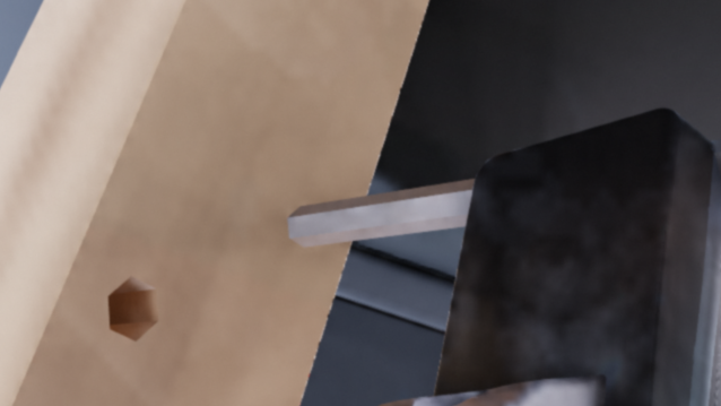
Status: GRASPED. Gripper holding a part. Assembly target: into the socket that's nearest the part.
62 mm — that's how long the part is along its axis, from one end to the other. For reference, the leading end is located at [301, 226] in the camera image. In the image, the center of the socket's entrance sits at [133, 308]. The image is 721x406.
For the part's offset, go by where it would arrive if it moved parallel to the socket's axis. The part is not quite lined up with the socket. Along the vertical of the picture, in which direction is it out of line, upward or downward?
Upward
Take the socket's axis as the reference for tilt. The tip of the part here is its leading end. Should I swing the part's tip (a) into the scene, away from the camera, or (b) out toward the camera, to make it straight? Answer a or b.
a
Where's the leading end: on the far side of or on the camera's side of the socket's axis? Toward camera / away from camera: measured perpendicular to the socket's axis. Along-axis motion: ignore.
Far side
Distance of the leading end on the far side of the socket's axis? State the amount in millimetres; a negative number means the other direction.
1.7
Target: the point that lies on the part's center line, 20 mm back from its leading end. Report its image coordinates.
[436, 207]
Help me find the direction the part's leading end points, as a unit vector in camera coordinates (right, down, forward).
[-0.76, 0.17, 0.62]
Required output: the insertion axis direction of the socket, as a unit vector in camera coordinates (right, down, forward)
[-0.73, 0.18, 0.66]
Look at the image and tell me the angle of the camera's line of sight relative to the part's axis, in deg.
41°
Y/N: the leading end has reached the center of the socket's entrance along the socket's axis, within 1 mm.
No
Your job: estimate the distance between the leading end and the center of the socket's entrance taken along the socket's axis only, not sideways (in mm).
32.3 mm
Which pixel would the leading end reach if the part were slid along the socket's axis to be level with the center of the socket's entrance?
[141, 251]
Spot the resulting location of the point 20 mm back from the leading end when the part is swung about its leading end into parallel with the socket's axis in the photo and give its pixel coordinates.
[428, 207]
